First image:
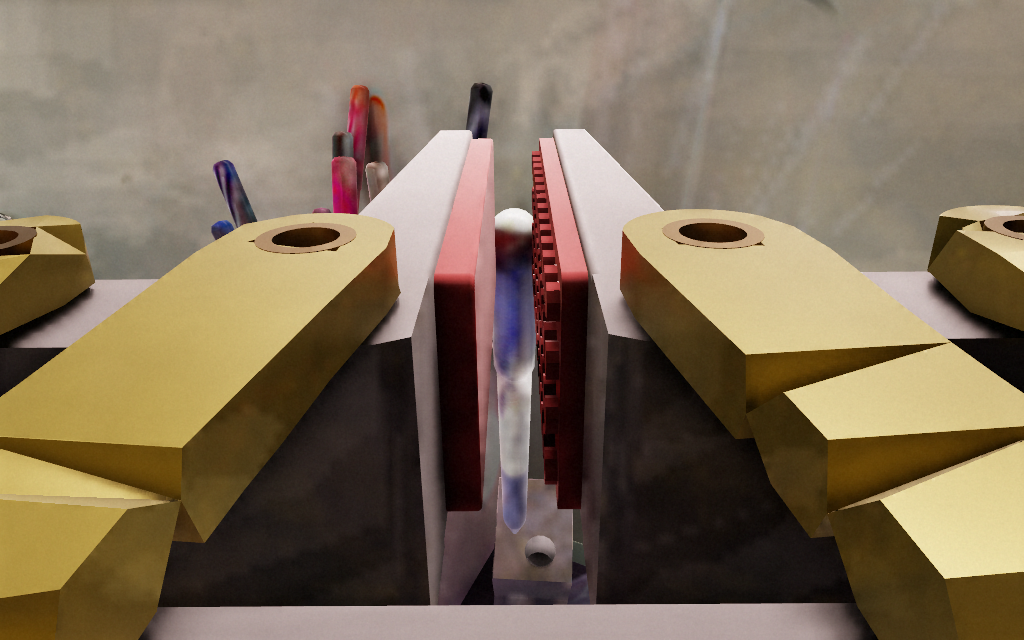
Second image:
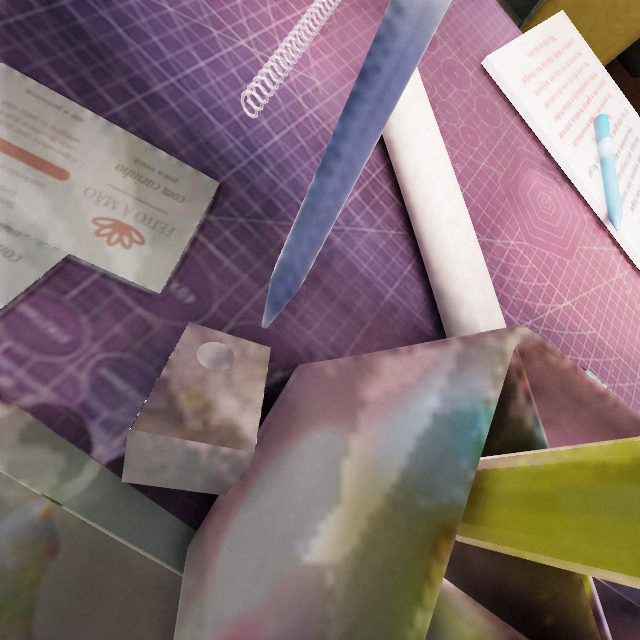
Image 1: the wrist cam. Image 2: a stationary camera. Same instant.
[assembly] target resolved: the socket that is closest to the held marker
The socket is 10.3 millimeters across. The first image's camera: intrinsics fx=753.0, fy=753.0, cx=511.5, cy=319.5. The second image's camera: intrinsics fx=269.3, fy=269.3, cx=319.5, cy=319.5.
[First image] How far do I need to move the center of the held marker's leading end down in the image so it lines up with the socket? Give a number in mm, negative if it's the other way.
1.7
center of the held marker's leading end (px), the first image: x=514, y=531
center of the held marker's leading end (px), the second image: x=264, y=326

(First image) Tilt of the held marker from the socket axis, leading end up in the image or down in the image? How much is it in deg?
down, 1°

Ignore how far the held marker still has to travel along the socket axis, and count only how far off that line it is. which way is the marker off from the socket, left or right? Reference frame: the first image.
left
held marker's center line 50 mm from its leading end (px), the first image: x=514, y=474
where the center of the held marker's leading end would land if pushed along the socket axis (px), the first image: x=515, y=545
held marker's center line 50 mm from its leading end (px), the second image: x=373, y=99

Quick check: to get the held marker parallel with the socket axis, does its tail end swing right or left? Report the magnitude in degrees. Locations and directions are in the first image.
0°
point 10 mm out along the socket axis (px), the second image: x=225, y=331
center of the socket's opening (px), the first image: x=540, y=551
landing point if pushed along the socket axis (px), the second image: x=244, y=367
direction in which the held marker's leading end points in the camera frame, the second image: [-0.44, 0.70, 0.56]
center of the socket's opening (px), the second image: x=216, y=355
